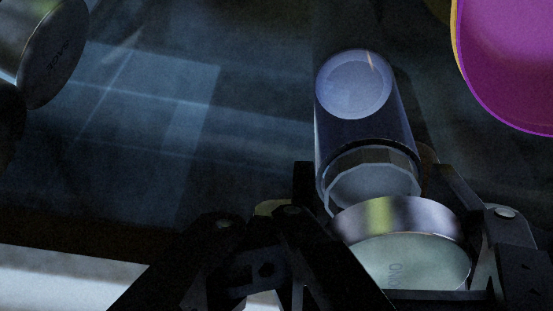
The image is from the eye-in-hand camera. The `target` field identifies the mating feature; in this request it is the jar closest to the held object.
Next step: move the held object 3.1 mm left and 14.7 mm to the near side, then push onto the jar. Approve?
No. That move goes the wrong way. Tilt the held object's back end 5° to the near side, pivoting on its leading end. Move the held object 3.1 mm left and 14.7 mm to the far side. Then push it straight on.

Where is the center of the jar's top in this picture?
[371, 199]

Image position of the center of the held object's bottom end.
[388, 241]

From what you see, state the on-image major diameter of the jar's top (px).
97

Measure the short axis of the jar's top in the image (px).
67

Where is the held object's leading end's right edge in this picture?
[461, 231]

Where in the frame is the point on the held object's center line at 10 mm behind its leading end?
[393, 269]

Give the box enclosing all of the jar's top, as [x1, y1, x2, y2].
[324, 162, 420, 231]

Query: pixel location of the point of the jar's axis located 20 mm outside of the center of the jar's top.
[378, 238]

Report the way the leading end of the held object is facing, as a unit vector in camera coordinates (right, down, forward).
[0.00, -0.74, 0.68]

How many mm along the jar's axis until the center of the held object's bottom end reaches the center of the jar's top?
34.2 mm

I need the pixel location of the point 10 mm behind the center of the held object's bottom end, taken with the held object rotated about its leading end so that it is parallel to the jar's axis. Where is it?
[393, 267]

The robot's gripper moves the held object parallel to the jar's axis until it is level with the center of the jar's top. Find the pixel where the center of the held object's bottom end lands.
[375, 170]

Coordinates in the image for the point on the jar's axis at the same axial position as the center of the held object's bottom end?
[383, 271]
